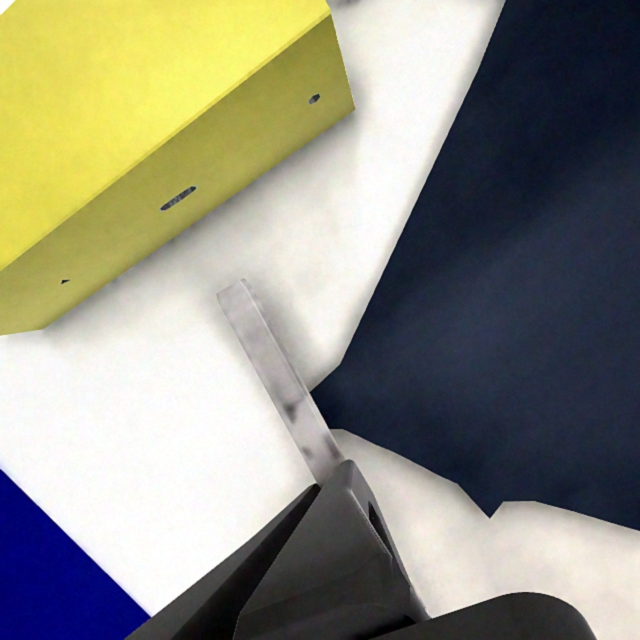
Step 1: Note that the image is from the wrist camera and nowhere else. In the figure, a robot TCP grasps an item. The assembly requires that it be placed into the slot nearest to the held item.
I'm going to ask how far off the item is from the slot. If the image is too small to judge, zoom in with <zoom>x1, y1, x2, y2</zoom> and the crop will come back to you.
<zoom>70, 120, 360, 410</zoom>
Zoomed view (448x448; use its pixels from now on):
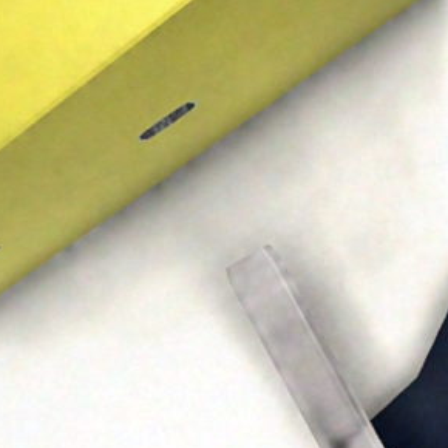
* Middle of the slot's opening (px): (167, 121)
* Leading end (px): (247, 256)
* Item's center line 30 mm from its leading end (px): (321, 393)
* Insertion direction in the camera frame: [-0.50, -0.87, 0.01]
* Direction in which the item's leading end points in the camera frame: [-0.47, -0.88, -0.04]
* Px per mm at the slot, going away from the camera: 2.3
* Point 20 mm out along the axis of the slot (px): (217, 209)
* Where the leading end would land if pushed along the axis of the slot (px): (165, 114)

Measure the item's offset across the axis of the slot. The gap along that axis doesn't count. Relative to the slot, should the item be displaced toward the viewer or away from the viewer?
Away from the viewer

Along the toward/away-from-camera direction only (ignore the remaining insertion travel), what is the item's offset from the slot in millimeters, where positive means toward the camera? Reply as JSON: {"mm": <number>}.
{"mm": 3.1}

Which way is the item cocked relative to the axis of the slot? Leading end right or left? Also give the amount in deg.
Right, 1°
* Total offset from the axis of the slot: 3.1 mm
